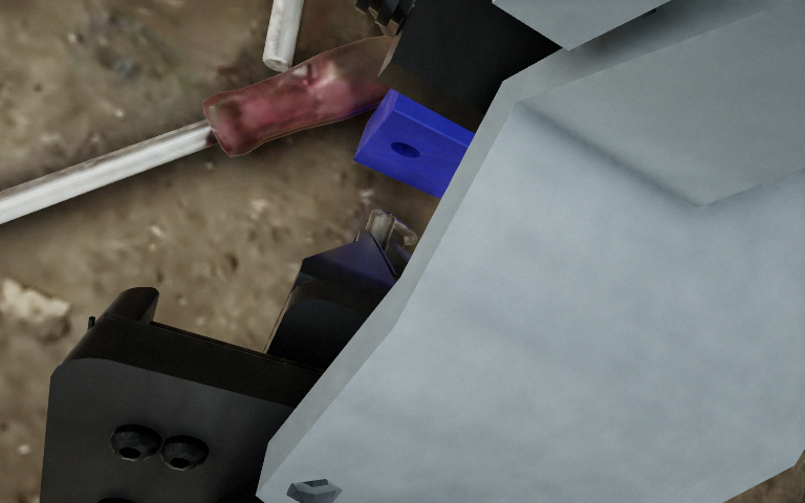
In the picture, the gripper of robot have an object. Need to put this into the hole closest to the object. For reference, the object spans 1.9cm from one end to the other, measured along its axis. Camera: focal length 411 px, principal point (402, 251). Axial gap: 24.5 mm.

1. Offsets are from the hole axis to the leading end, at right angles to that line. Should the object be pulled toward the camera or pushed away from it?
pulled
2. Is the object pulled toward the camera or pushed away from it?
pushed
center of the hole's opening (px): (405, 150)
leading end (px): (384, 213)
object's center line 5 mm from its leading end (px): (380, 225)
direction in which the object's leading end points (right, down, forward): [0.32, -0.93, 0.16]
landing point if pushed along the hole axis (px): (404, 156)
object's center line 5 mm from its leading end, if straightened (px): (380, 225)
